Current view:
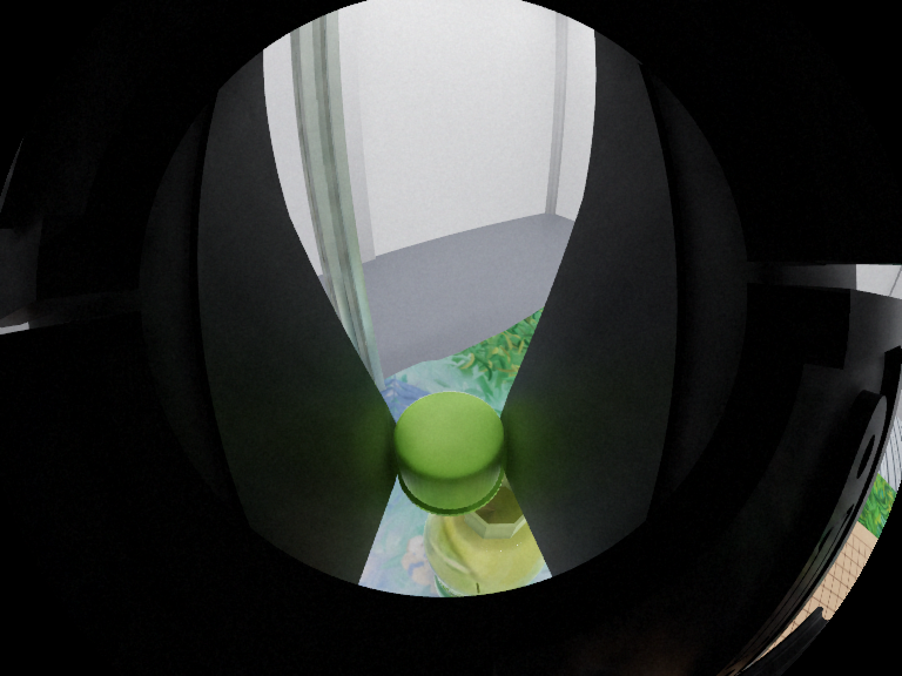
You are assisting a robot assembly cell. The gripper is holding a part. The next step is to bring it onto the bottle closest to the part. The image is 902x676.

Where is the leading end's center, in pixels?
[450, 467]

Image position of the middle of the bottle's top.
[500, 496]

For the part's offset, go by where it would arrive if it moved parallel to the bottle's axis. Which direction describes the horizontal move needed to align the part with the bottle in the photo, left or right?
Right

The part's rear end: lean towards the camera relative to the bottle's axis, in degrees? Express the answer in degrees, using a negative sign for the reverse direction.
-1

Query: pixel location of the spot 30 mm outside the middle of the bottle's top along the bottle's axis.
[511, 455]

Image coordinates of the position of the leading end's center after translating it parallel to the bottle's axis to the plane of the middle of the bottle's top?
[451, 496]

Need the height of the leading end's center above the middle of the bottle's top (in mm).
23

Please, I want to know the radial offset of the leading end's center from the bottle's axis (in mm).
18
